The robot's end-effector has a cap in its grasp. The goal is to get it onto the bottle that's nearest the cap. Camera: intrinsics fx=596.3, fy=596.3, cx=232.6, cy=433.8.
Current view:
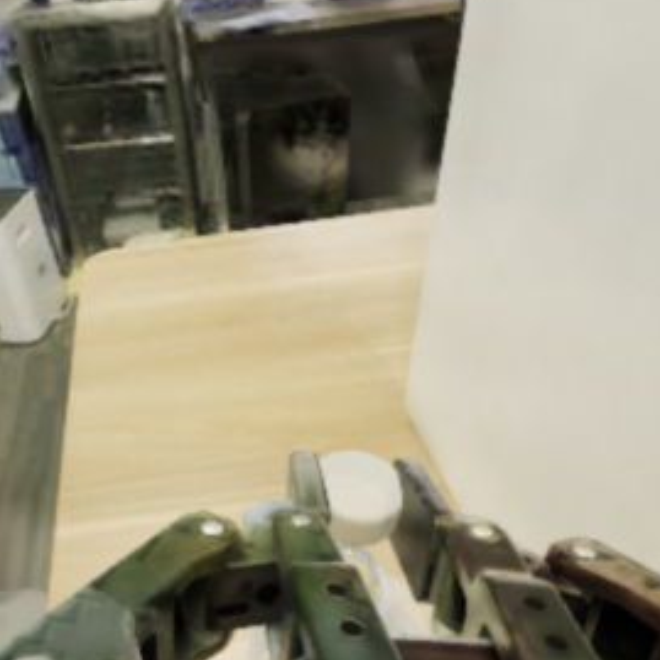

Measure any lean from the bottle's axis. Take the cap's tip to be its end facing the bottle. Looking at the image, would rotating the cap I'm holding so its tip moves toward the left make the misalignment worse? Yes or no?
Yes

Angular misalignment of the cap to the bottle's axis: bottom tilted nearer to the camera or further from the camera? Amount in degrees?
0.3 degrees further
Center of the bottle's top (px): x=346, y=564
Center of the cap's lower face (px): x=351, y=508
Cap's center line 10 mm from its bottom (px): x=358, y=485
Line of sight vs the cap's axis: 40.4 degrees
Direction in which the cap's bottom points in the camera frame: [-0.04, 0.71, 0.70]
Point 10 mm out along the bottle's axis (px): x=348, y=544
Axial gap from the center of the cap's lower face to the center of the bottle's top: 2.5 cm
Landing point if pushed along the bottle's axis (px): x=346, y=561
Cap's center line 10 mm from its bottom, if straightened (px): x=353, y=484
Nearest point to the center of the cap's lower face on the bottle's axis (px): x=351, y=510
